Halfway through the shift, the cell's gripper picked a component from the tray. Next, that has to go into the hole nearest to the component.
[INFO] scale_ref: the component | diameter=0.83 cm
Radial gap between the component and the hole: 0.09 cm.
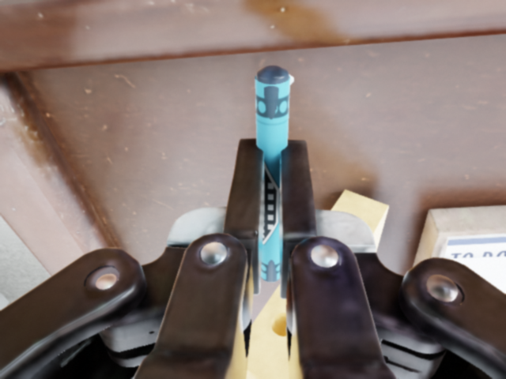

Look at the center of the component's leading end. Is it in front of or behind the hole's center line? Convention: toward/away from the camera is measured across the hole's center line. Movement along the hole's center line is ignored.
Behind
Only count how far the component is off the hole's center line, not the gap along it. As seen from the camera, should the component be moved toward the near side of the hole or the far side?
near
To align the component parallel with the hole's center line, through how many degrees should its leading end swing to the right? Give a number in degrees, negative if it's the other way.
1.7
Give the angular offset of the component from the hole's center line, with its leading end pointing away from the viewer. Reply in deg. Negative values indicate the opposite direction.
-4.3
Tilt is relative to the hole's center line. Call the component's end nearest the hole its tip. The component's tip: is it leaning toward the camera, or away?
toward
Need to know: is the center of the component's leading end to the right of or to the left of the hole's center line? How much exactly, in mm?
Left, 4.3 mm
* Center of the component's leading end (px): (270, 276)
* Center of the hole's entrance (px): (283, 324)
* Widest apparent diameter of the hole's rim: 25 px
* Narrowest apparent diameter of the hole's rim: 23 px
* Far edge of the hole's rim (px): (282, 312)
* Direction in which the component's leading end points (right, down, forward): [0.02, 0.78, 0.63]
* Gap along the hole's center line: 29.3 mm
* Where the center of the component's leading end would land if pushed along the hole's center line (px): (272, 316)
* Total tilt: 4.6°
